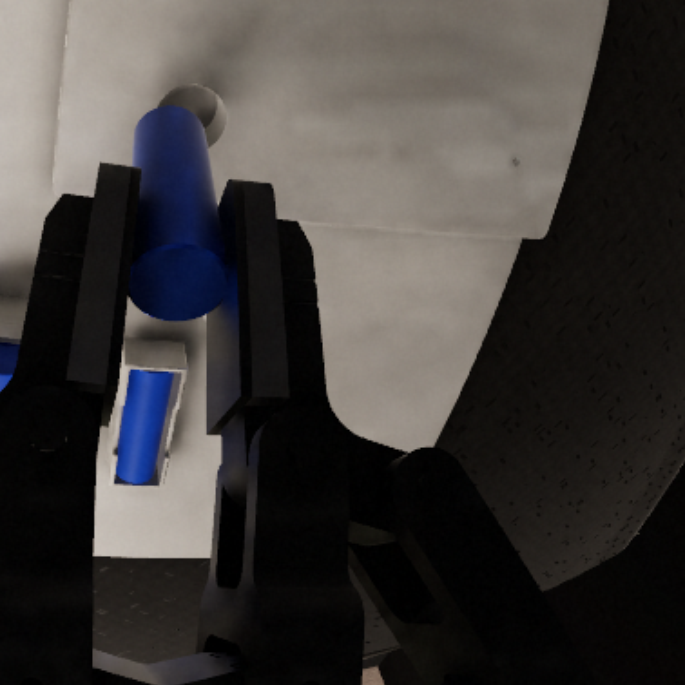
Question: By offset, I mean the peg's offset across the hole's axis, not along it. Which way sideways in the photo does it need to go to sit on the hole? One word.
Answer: right

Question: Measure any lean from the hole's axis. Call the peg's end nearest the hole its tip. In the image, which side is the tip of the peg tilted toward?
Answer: Right

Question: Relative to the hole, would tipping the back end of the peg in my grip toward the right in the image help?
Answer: Yes

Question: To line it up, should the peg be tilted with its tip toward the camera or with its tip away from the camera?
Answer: Tilt it 9° with its tip away from the camera.

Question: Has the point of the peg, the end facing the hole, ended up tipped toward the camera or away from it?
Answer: Toward the camera
